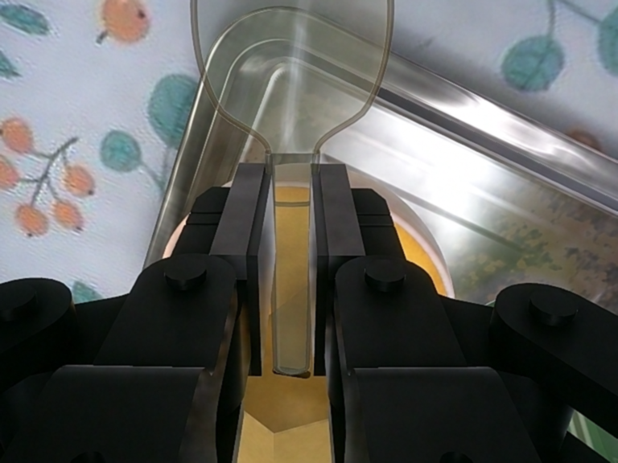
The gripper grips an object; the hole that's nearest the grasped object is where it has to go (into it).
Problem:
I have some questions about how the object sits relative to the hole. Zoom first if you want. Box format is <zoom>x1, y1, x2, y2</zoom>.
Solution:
<zoom>170, 233, 400, 463</zoom>
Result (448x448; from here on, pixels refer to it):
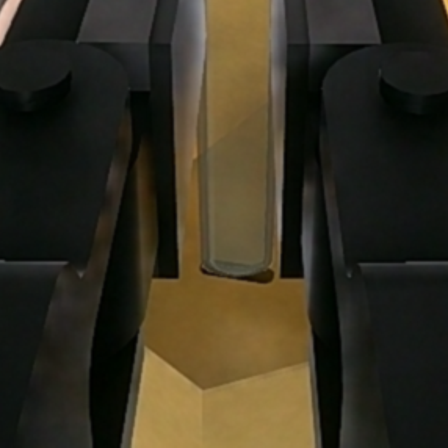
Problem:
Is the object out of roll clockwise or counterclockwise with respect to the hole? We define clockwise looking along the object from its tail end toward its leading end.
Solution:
Counterclockwise
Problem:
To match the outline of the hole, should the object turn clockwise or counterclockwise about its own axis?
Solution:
Clockwise
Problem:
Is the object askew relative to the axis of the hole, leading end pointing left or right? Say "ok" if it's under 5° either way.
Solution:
ok
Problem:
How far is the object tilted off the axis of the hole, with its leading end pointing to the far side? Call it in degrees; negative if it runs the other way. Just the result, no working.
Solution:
18
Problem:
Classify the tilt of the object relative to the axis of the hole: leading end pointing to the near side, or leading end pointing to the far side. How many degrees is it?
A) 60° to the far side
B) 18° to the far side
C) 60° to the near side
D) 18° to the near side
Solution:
B
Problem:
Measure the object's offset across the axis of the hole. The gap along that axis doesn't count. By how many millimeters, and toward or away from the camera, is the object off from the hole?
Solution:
6.9 mm toward the camera.
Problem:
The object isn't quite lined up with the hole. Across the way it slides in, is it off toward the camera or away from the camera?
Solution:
toward
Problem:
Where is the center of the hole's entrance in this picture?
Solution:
(236, 271)
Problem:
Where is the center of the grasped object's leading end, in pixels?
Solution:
(236, 273)
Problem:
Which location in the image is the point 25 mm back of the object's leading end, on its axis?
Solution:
(237, 188)
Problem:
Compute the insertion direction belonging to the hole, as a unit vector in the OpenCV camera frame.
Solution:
[-0.03, 0.86, 0.51]
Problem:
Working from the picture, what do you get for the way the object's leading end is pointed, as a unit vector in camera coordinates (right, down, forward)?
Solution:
[-0.03, 0.66, 0.75]
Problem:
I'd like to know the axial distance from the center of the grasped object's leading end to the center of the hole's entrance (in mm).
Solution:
6.5
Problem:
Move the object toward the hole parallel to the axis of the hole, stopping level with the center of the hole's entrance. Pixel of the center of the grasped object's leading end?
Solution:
(236, 303)
